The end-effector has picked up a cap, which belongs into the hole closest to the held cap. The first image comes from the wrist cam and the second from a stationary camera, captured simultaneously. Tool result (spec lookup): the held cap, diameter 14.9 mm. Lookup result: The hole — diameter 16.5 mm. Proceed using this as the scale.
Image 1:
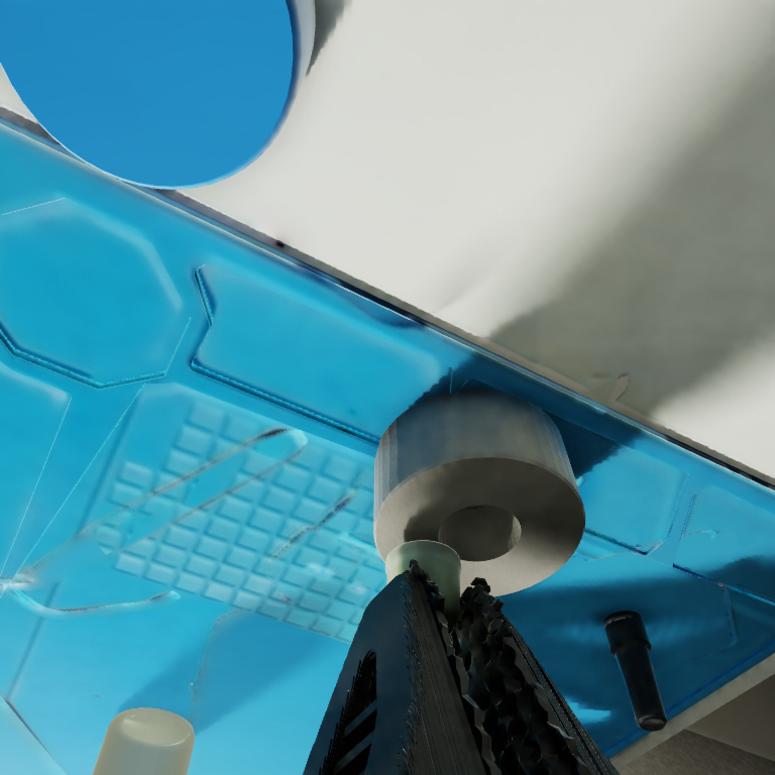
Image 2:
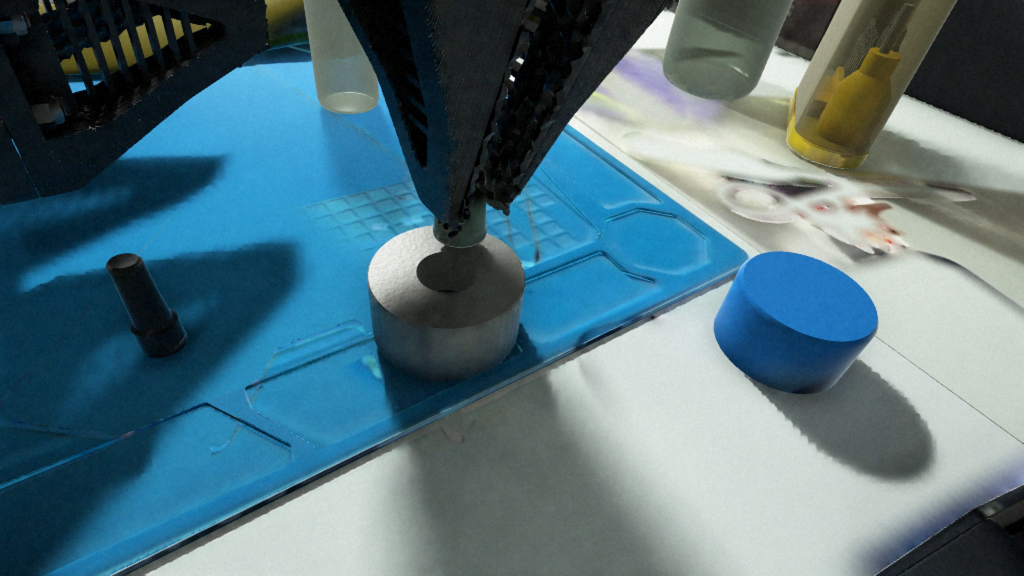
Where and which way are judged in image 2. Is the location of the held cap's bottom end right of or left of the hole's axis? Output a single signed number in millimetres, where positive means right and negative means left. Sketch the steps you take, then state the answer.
Leading end at (460, 232), hole at (447, 271)
Gap along the axis ≈ 4.6 mm
Pushed straight in, it lands at (459, 245)
Its miss has a component of 11.0 px right
Scale that way ≈ 3.67 px/mm
Offset = 11.0 / 3.67 = 3.0 mm
Answer: +3.0
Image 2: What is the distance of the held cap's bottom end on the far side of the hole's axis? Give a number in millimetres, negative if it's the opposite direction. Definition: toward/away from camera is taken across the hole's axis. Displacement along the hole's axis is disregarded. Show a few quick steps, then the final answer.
Image 2: leading end at (460, 232), hole at (447, 271)
Image 1: leading end at (423, 563), hole at (479, 534)
Let g be the gap along the axis, d the offset away from image 2's camera, and s the offset to the right in image 2
s ≈ 3.0 mm
In image 2 it looks 10.9 mm out along the axis: 0.75 g + 0.67 d - 0.01 s = 10.9
In image 1 it looks -11.6 mm across the axis (right is positive): -0.94 d - 0.35 s = -11.6
Solving: g = 4.5 mm, d = 11.2 mm
Answer: +11.2
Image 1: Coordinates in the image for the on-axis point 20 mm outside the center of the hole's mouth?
(492, 622)
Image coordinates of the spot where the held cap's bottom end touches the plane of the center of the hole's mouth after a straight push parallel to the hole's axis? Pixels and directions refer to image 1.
(422, 545)
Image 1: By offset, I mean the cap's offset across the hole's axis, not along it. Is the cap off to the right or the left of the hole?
It's off to the left.
